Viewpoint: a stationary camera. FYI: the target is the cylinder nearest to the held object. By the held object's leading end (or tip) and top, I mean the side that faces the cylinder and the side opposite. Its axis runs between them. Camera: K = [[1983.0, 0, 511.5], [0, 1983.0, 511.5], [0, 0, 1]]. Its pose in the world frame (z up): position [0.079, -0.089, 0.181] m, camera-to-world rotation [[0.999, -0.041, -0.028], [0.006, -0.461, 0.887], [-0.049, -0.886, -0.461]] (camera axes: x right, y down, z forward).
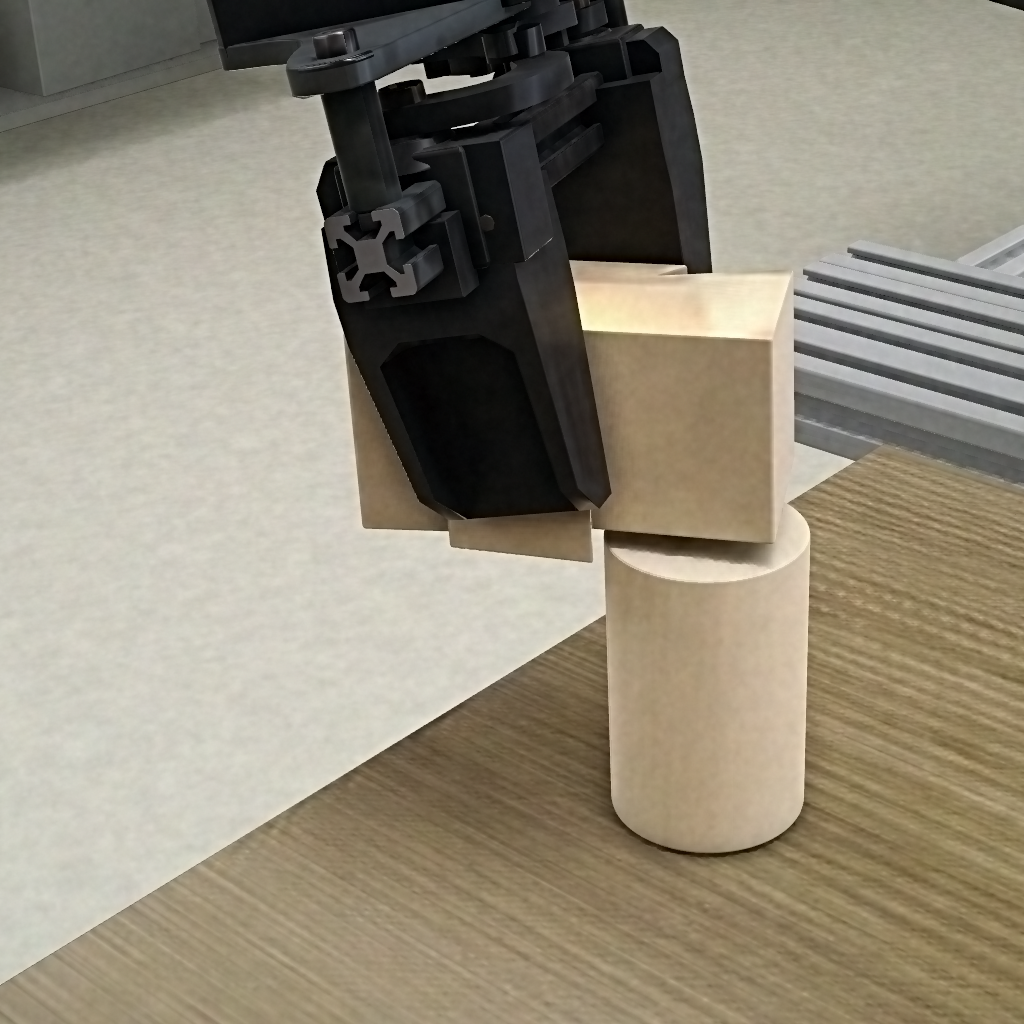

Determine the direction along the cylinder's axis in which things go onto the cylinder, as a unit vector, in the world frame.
[0.00, 0.00, -1.00]

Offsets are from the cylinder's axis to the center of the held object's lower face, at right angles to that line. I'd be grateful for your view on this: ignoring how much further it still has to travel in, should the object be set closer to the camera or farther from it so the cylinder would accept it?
closer
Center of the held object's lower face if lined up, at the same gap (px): (706, 519)
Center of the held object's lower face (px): (574, 497)

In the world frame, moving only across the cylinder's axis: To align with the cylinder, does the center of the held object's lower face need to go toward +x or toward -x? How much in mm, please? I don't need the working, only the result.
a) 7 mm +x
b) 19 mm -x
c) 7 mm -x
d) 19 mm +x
d
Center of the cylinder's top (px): (706, 530)
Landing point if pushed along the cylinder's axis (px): (574, 508)

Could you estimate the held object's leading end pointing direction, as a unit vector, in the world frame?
[0.01, -0.07, -1.00]

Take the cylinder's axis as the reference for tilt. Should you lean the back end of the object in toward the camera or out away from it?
toward

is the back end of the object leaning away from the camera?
yes
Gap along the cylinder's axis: 2 mm
